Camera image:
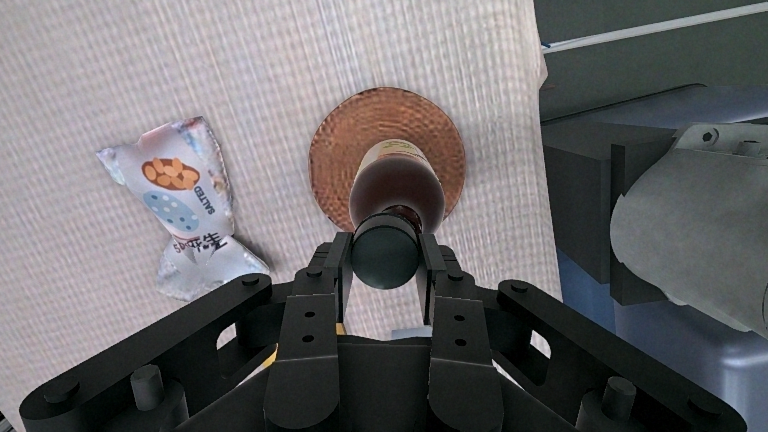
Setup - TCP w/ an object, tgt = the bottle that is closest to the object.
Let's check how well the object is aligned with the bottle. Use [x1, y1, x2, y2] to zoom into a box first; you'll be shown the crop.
[340, 170, 460, 290]
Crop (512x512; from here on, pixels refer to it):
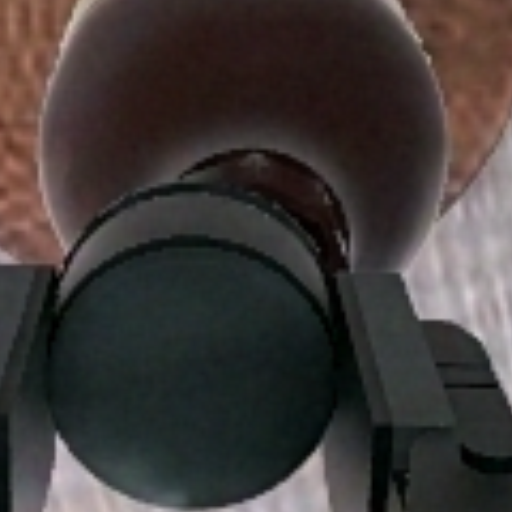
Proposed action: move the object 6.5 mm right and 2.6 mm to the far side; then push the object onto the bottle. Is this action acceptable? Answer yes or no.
Yes. It's already straight, so go ahead.
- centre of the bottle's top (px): (251, 279)
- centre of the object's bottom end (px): (193, 312)
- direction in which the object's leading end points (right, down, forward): [0.02, -0.31, 0.95]
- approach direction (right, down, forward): [0.01, -0.30, 0.95]
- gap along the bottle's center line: 16.7 mm
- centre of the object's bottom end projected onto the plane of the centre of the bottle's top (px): (194, 259)
